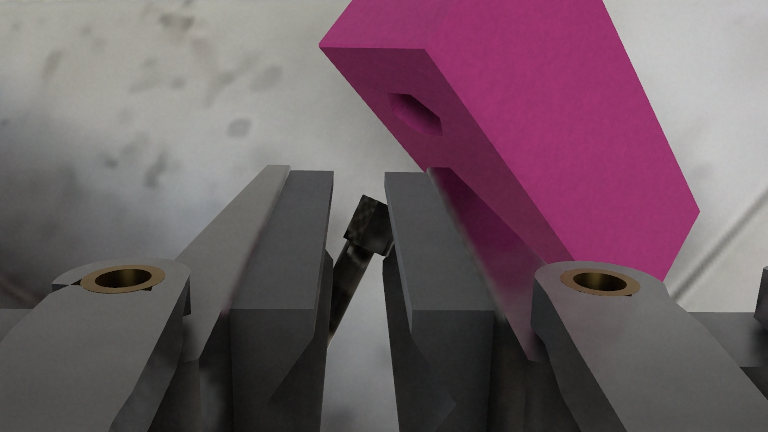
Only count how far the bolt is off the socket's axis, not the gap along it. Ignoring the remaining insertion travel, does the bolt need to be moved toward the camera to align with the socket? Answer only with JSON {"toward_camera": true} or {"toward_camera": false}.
{"toward_camera": true}

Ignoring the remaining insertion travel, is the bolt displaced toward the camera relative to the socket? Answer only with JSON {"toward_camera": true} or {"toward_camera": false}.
{"toward_camera": false}

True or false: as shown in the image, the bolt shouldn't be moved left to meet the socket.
False

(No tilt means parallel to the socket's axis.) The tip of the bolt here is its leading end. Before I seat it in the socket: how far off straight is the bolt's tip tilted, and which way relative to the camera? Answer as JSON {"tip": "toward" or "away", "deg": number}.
{"tip": "toward", "deg": 14}

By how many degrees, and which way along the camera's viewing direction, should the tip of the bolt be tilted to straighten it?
14° away from the camera

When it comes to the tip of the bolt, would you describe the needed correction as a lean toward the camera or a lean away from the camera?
Away

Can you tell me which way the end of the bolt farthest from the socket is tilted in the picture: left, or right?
Right
